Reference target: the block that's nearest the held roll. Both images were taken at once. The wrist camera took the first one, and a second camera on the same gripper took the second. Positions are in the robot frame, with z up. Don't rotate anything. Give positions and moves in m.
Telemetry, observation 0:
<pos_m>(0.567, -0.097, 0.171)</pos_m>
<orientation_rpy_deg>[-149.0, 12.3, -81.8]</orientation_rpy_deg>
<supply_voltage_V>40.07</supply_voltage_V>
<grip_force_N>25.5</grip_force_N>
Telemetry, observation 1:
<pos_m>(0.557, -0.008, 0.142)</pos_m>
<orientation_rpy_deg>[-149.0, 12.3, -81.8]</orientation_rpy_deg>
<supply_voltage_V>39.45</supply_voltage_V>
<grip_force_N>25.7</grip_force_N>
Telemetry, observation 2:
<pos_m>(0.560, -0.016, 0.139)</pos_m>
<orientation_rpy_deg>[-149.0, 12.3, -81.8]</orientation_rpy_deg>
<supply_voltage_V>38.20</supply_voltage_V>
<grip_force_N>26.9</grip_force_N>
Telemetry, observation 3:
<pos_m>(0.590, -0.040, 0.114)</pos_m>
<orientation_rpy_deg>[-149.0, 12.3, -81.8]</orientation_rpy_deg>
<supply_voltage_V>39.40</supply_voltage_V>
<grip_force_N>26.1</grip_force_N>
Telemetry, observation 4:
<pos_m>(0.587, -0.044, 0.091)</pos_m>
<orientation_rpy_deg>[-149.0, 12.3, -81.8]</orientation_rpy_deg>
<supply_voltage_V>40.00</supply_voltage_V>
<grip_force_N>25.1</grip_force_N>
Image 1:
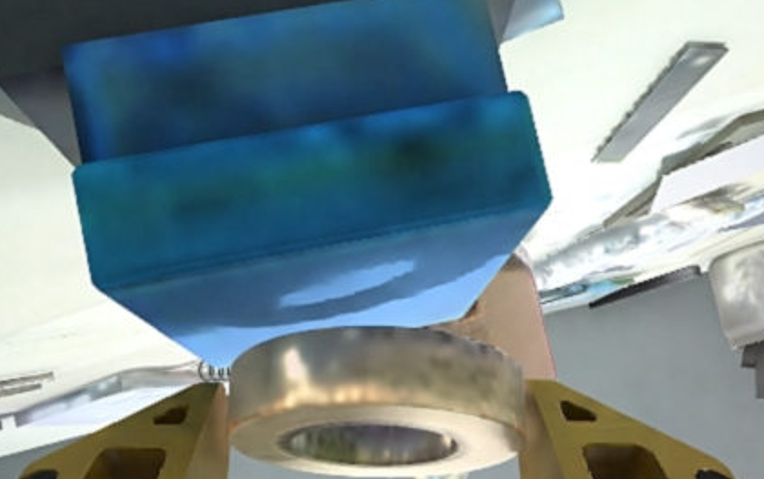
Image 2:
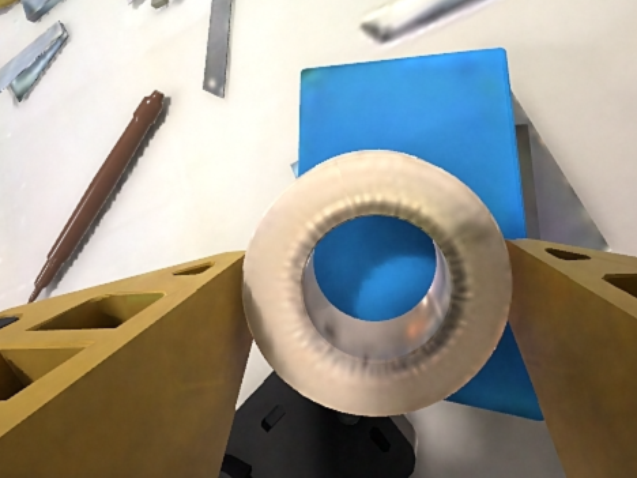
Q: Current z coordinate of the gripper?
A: 0.091

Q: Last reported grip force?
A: 25.1 N

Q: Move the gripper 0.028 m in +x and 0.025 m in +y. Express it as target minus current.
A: (0.028, 0.025, 0.000)
